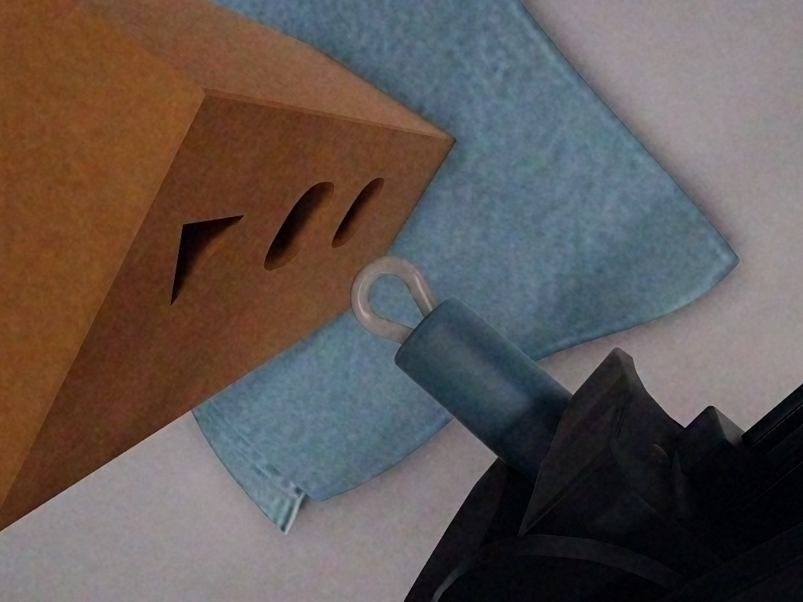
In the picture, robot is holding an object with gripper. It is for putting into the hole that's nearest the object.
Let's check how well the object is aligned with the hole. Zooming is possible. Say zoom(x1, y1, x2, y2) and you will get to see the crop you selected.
zoom(260, 10, 690, 440)
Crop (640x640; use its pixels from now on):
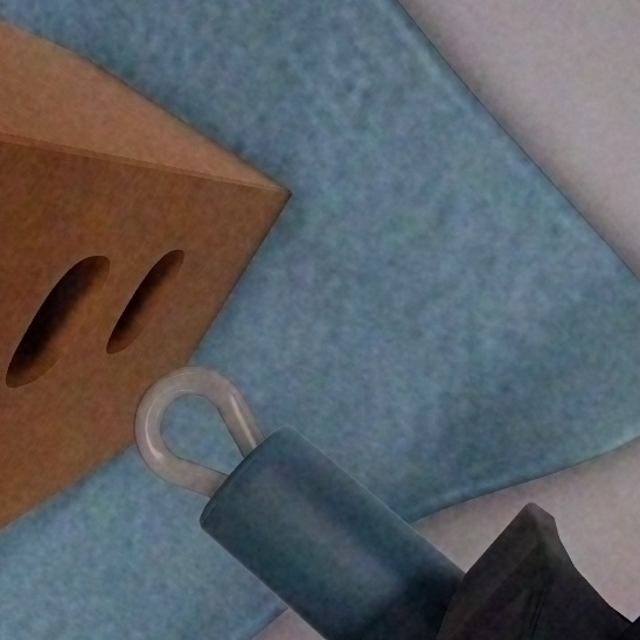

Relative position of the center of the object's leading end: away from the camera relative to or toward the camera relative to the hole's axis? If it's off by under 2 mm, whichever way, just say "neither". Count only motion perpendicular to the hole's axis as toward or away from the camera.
away

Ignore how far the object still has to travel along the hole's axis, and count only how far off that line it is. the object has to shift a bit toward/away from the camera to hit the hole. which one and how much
toward, 2.8 mm

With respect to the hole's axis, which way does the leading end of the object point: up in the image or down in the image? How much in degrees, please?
up, 6°

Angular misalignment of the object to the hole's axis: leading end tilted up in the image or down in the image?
up

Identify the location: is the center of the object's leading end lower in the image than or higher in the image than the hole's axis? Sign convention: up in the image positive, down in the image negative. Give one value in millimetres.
-0.6
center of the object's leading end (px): [146, 388]
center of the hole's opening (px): [59, 322]
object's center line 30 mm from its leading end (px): [370, 582]
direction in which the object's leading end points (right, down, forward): [-0.75, -0.65, 0.09]
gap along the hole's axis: 10.7 mm
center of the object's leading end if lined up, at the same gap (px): [146, 381]
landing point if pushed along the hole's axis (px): [62, 330]
